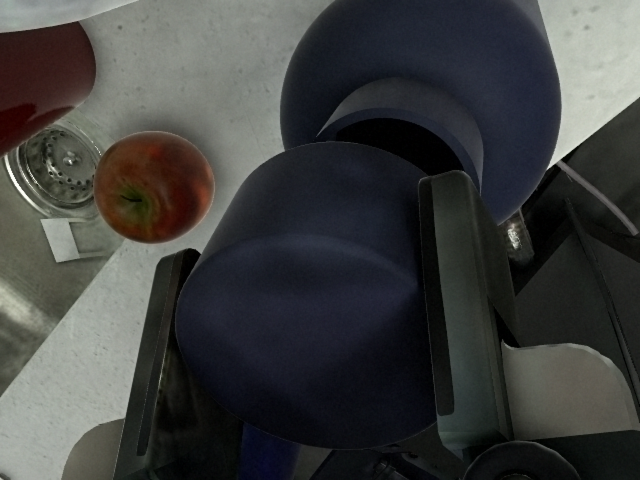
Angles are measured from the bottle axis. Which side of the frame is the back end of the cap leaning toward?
Right

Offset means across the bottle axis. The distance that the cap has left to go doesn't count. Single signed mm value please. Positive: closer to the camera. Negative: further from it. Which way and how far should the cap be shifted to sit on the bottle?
3.0

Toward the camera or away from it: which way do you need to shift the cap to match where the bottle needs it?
Toward

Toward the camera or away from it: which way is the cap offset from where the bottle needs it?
Away

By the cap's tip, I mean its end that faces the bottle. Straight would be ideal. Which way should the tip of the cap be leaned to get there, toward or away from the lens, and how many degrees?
Away from the lens, 4°

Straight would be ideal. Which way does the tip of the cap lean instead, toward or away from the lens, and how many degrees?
Toward the lens, 4°

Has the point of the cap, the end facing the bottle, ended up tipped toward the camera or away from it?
Toward the camera

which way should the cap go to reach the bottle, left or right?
right

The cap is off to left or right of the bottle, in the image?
Left

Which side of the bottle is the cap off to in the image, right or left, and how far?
Left, 3.7 mm
